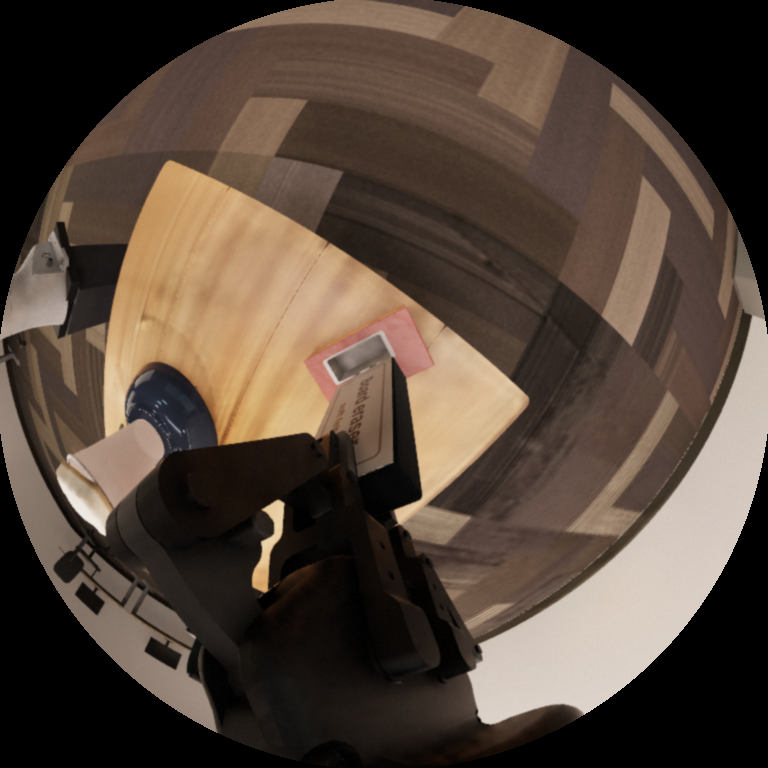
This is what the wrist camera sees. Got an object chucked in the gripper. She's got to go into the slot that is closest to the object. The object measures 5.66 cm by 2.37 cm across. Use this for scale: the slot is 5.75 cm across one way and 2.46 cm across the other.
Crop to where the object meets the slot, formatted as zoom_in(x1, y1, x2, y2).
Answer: zoom_in(280, 300, 490, 510)
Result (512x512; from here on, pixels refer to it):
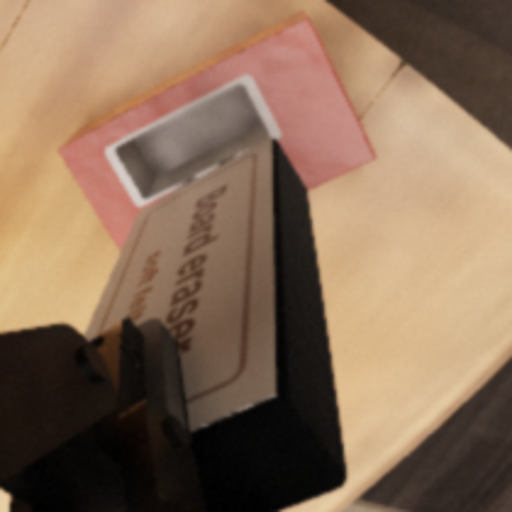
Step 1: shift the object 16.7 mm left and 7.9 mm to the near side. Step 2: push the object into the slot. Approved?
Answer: Not yet. Twist the object 4° clockwise, as seen from its back end. Then make that move, and slide it straight in.
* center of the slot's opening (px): (191,142)
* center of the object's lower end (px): (221,201)
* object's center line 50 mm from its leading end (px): (209,269)
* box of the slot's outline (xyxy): [113, 81, 271, 200]
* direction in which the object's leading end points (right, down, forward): [0.02, -0.38, 0.92]
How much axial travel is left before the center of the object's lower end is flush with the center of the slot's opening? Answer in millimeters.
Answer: Unclear from this far: probably 8 to 34 mm. A closer look would settle it.
